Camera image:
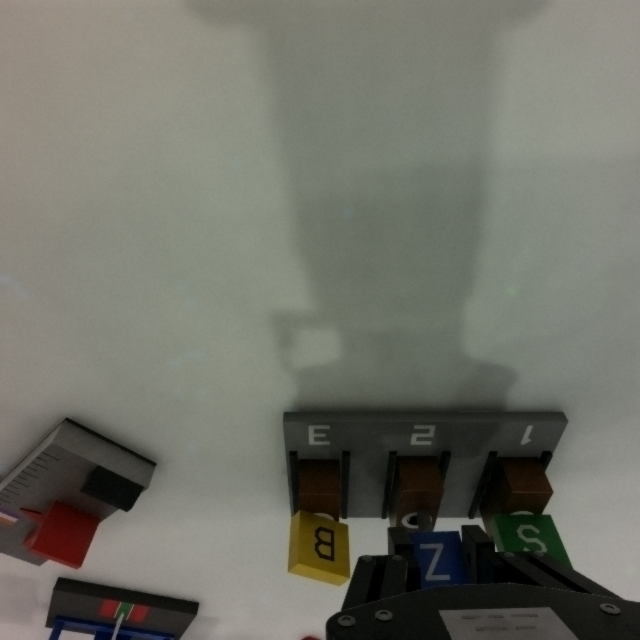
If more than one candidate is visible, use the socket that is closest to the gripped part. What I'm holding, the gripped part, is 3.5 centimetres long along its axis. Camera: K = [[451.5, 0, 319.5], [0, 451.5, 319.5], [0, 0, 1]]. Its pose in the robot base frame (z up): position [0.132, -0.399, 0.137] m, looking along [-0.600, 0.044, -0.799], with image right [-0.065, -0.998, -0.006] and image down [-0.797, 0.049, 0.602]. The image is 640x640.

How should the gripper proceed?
Tilt the gripped part's back end 5 degrees towards the camera, pivoting on its leading end. Move the gripped part 0.0031 m left and 0.0092 m away from the camera. Then push it straight in.

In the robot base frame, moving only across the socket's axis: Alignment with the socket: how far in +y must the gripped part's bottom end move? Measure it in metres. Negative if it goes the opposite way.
0.0016

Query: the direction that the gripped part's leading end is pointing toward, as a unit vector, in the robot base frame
[0.08, 0.03, -1.00]

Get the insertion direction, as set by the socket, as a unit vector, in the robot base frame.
[0.00, 0.00, -1.00]

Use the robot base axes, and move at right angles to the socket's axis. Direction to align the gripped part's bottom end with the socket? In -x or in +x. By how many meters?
-x, 0.0096 m

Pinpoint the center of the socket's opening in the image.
(416, 520)

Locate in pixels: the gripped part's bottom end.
(422, 510)

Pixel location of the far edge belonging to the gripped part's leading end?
(422, 513)

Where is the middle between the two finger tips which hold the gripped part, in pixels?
(433, 548)

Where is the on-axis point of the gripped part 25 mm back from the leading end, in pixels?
(433, 570)

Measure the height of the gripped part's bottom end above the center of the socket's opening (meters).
0.0009 m

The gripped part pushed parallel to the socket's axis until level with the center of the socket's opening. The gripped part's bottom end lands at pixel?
(421, 509)
